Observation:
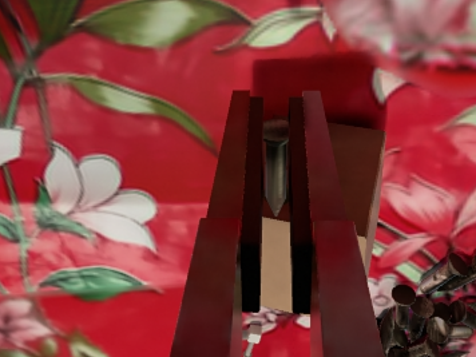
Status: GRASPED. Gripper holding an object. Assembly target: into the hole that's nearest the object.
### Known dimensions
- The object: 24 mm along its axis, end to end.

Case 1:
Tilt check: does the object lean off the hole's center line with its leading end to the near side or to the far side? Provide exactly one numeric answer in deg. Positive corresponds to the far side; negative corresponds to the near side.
-1.3
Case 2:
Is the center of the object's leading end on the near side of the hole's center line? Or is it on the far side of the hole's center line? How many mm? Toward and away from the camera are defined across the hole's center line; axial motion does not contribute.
Near side, 16 mm
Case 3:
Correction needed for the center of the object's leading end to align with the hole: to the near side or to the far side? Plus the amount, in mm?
Far side, 16 mm
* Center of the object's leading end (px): (275, 215)
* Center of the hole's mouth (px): (277, 194)
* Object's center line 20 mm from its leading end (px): (276, 145)
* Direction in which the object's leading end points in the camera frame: [0.04, 0.88, 0.47]
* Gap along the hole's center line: 8 mm
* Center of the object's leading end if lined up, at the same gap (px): (277, 170)
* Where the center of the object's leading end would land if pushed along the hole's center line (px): (276, 240)
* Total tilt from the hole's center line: 1.3 degrees
